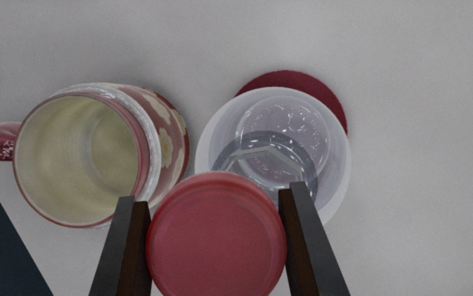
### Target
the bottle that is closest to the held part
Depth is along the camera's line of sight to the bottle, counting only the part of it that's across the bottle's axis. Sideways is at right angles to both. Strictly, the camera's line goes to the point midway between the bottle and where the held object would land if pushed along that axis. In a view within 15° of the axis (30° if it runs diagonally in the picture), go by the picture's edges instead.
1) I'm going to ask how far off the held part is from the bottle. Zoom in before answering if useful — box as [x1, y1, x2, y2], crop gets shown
[100, 6, 390, 296]
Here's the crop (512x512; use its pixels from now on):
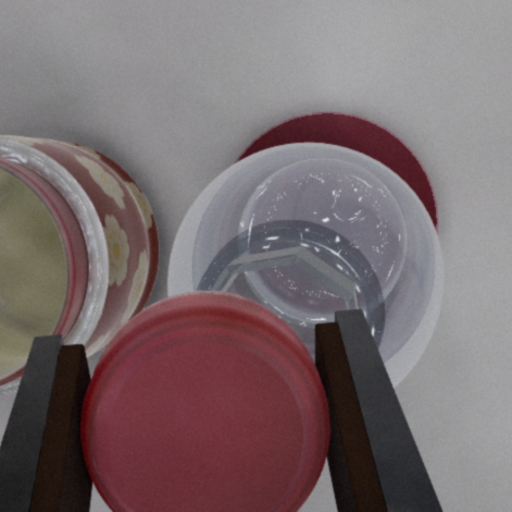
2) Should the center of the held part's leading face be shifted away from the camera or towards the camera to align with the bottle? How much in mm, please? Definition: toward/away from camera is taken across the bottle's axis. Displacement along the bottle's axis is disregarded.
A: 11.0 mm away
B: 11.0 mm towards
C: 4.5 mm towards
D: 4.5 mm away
B
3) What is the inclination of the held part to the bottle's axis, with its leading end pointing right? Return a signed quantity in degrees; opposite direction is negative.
-8
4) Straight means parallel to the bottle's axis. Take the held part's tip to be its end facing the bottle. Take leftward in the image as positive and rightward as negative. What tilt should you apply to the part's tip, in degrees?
-8°
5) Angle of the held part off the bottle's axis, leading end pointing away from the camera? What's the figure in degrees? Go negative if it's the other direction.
5
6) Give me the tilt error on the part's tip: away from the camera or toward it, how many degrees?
Away from the camera, 5°
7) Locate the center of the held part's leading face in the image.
(206, 399)
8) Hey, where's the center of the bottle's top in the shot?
(275, 343)
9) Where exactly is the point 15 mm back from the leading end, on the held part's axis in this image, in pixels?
(205, 430)
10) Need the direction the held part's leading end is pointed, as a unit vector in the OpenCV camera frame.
[-0.04, -0.09, 1.00]
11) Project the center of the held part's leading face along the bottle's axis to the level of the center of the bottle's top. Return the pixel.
(213, 388)
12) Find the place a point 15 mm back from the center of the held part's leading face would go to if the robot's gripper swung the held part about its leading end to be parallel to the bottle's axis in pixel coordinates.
(185, 430)
